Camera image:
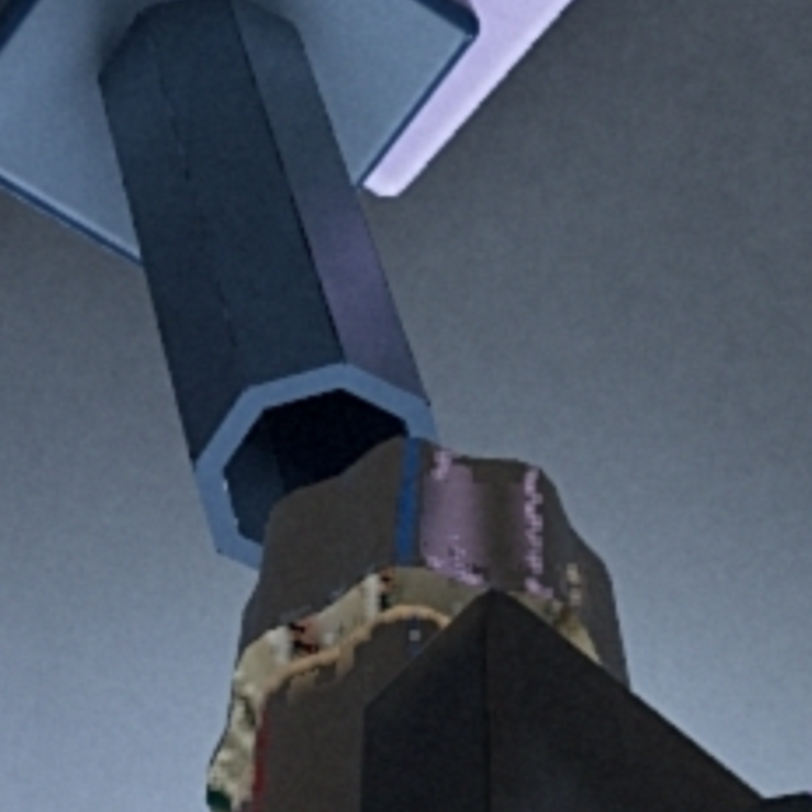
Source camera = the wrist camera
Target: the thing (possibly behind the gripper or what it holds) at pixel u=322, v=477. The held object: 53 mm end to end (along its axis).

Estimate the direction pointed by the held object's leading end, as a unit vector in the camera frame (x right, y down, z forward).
[-0.09, -0.34, 0.94]

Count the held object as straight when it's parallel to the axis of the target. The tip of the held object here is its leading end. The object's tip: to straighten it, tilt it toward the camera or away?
Toward, by 9°.

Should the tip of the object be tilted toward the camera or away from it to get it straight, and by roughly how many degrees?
Toward the camera, 9°

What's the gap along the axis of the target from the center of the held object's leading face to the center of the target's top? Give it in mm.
26.6 mm

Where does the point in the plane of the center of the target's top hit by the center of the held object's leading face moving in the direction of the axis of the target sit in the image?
[339, 337]

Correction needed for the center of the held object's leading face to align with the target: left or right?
Left

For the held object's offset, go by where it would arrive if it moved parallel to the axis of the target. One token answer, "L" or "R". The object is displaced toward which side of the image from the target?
R

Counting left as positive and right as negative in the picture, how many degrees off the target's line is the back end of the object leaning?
7°

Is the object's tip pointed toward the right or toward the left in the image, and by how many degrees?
Toward the right, 7°

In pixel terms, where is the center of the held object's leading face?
[426, 606]

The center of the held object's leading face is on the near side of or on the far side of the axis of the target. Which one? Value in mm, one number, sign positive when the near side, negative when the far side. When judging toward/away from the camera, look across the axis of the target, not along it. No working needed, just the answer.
7.6

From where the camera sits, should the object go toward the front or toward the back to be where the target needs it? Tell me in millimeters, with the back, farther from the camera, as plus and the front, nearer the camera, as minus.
+7.6 mm

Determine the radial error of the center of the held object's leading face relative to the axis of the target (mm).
8.2 mm
